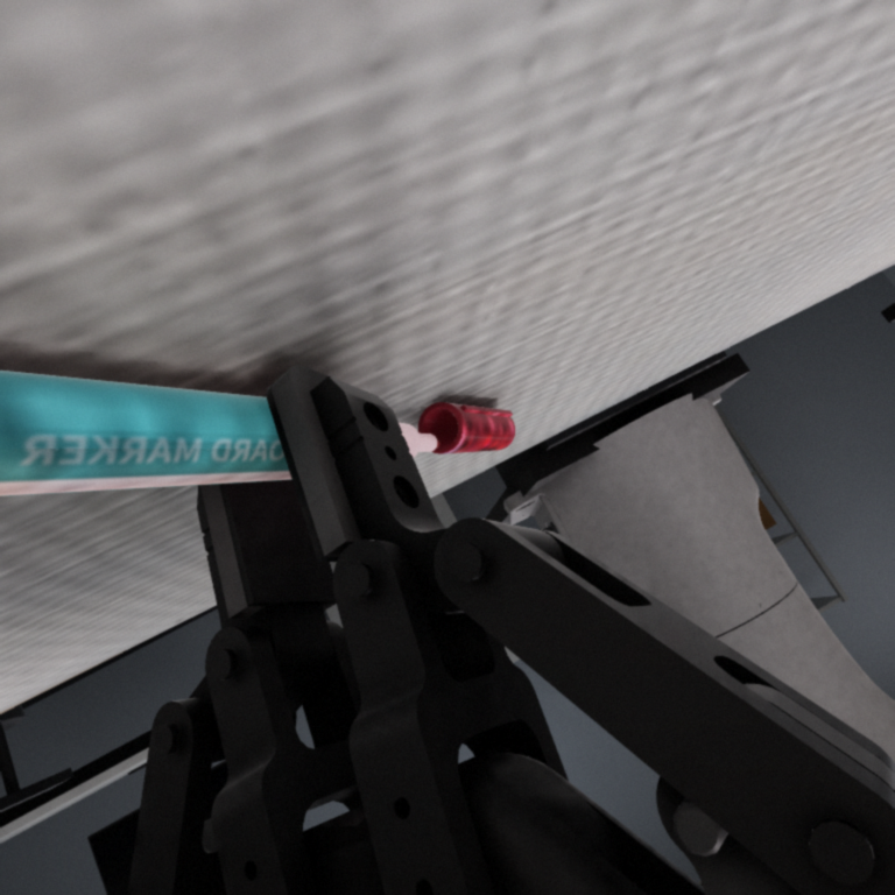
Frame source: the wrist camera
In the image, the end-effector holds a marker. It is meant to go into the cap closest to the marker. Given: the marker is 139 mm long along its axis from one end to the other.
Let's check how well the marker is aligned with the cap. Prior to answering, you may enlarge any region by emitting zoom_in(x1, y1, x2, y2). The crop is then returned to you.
zoom_in(370, 370, 500, 500)
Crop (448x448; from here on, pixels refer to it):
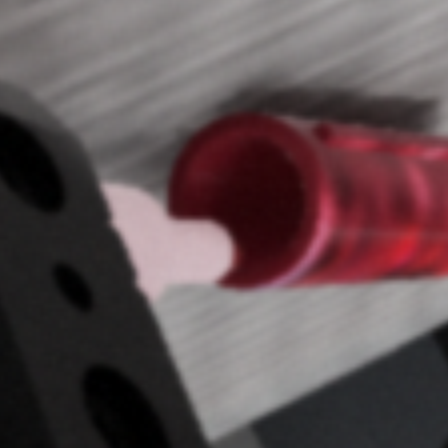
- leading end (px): x=233, y=252
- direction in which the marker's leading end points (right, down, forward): [0.45, 0.00, 0.89]
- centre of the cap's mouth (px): x=242, y=201
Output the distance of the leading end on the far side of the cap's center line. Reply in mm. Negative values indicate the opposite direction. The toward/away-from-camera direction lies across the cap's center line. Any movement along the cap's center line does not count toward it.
-0.3
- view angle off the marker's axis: 27.7°
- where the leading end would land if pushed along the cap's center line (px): x=244, y=252
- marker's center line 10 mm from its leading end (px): x=176, y=251
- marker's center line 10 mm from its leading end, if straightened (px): x=176, y=252
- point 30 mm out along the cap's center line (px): x=58, y=193
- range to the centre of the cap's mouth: 18.7 cm
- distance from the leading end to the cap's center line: 4.5 mm
